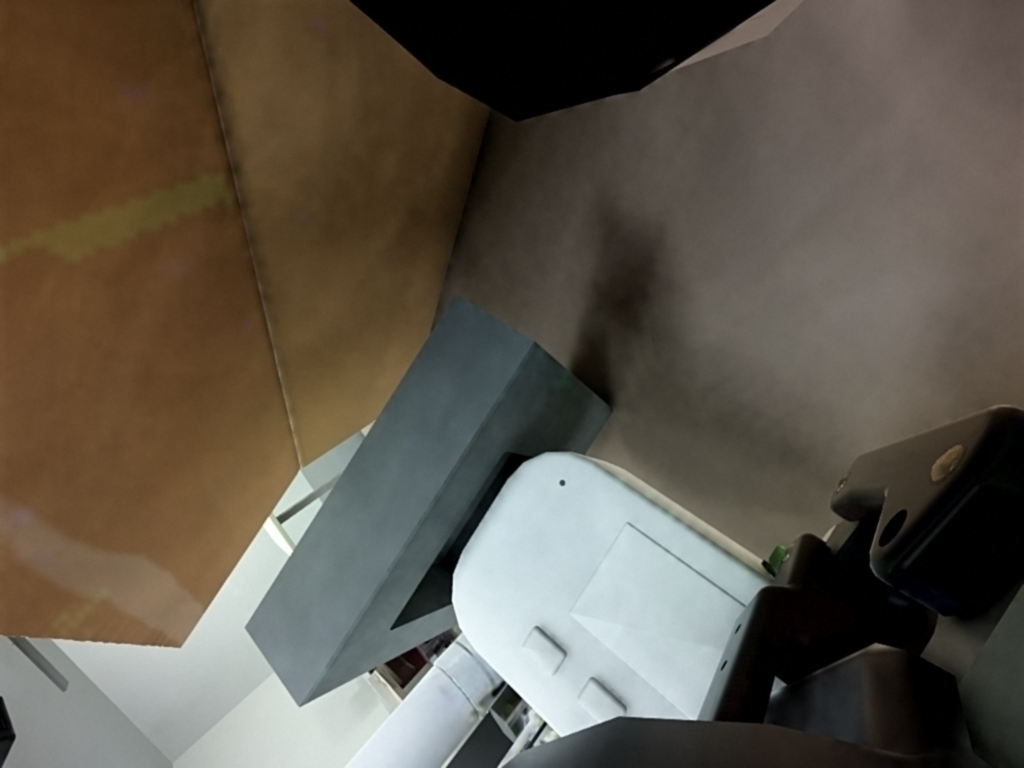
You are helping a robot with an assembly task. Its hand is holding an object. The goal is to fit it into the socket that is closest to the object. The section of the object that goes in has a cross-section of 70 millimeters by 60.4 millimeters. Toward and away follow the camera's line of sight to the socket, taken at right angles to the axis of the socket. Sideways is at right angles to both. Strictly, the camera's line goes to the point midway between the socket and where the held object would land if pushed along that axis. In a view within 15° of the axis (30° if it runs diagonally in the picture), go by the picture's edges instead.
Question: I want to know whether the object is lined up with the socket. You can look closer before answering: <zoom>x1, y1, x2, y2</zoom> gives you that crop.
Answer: <zoom>250, 140, 840, 730</zoom>
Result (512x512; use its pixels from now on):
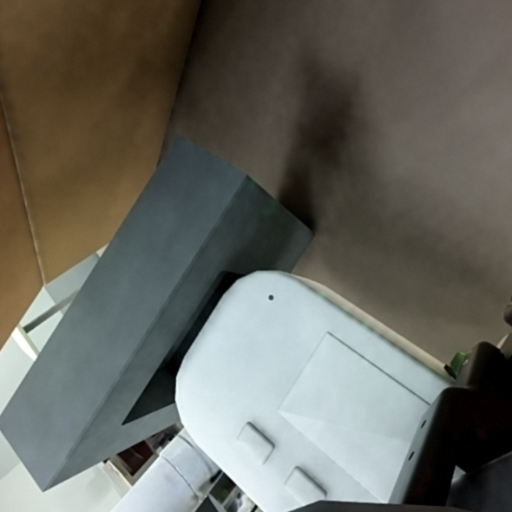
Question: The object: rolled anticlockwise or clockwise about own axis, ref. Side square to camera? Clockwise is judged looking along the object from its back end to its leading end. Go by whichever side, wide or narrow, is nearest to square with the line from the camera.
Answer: anticlockwise
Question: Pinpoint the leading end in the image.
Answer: x=231, y=322
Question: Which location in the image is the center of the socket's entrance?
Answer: x=205, y=342
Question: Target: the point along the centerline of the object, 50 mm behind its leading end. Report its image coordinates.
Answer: x=329, y=400
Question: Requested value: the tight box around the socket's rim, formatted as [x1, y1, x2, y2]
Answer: [119, 269, 268, 426]
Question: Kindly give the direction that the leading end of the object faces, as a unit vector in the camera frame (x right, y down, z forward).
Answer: [-0.76, -0.49, 0.43]
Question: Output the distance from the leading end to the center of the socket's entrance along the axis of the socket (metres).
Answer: 0.005 m
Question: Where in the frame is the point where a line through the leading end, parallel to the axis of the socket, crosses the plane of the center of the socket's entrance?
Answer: x=222, y=315
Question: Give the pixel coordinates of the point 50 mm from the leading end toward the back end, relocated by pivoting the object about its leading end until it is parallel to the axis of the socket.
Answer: x=328, y=401
